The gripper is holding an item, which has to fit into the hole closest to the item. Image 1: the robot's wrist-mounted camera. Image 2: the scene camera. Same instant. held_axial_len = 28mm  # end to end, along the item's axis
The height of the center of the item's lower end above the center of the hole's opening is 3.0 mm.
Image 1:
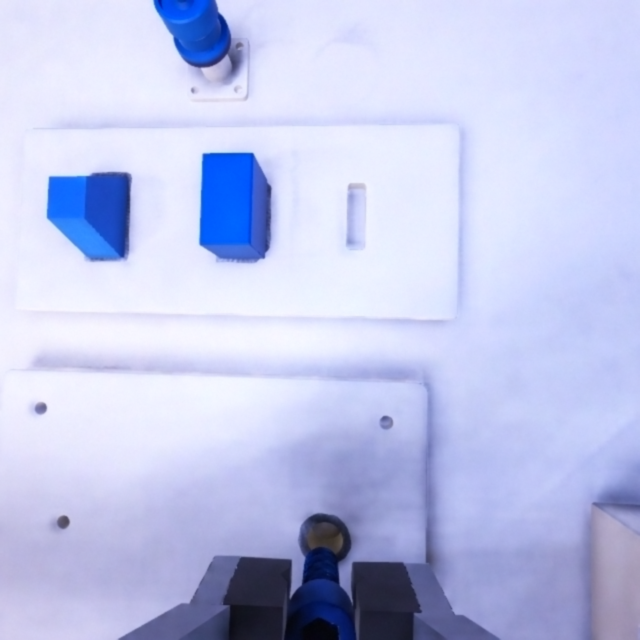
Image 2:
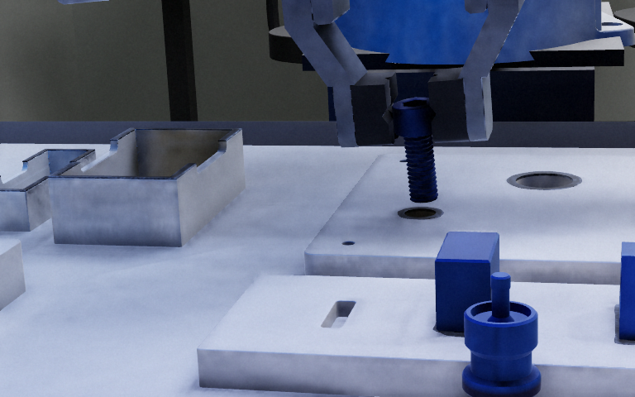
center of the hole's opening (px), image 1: x=324, y=540
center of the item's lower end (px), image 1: x=321, y=563
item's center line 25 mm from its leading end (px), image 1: x=320, y=629
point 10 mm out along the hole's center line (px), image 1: x=322, y=563
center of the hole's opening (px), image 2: x=420, y=212
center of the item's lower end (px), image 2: x=424, y=198
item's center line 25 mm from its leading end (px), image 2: x=415, y=113
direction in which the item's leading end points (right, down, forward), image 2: [0.12, 0.94, 0.33]
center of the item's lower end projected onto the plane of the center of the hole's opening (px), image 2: x=424, y=209
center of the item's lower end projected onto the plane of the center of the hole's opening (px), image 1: x=321, y=557
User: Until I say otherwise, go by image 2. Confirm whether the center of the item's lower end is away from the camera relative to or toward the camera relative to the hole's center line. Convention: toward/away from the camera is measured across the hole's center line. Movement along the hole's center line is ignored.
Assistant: away
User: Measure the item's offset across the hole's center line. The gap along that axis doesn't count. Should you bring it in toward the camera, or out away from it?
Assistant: In toward the camera
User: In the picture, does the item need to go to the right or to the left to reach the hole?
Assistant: It needs to go to the left.
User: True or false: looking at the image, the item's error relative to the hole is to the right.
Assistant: True
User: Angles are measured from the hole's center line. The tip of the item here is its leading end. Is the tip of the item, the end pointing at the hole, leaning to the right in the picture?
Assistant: Yes
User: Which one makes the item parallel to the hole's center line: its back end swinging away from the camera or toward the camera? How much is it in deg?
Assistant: away, 4°
